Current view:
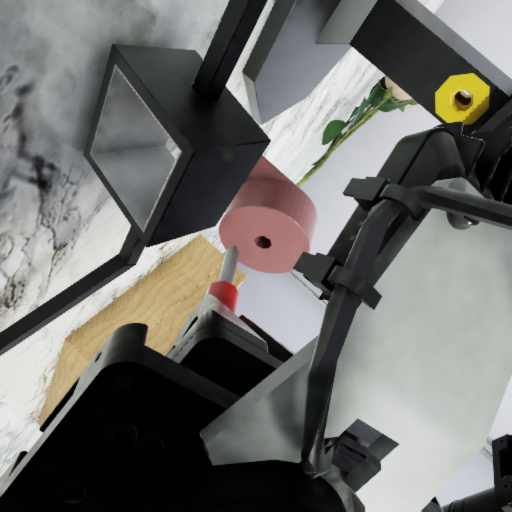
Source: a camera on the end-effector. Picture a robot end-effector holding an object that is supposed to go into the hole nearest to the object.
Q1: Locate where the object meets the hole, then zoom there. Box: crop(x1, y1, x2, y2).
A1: crop(200, 190, 310, 300)
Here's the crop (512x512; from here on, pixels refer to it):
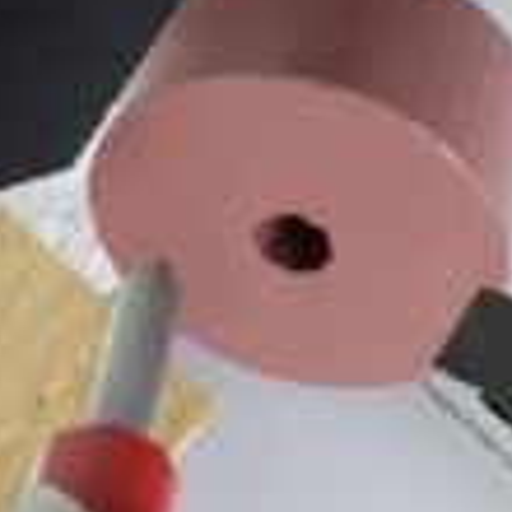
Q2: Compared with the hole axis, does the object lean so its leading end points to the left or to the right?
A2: left
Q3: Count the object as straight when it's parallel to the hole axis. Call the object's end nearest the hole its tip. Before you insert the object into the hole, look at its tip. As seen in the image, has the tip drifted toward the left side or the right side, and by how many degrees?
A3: The left side, 7 degrees
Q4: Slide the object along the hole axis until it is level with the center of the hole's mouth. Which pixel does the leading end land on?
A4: (184, 208)
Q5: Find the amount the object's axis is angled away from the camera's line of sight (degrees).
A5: 39°
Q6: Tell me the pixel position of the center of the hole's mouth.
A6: (293, 244)
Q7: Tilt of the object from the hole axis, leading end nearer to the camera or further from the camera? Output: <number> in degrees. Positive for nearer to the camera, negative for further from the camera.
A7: -11
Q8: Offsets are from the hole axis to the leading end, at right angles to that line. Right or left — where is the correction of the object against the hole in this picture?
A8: Right
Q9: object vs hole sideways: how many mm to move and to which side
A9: 14.1 mm, right
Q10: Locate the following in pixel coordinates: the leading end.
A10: (158, 267)
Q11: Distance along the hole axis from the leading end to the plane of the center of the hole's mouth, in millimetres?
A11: 10.4 mm
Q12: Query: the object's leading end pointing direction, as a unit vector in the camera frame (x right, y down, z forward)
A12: [0.11, -0.63, 0.77]
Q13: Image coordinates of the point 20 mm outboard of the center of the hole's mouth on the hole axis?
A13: (248, 362)
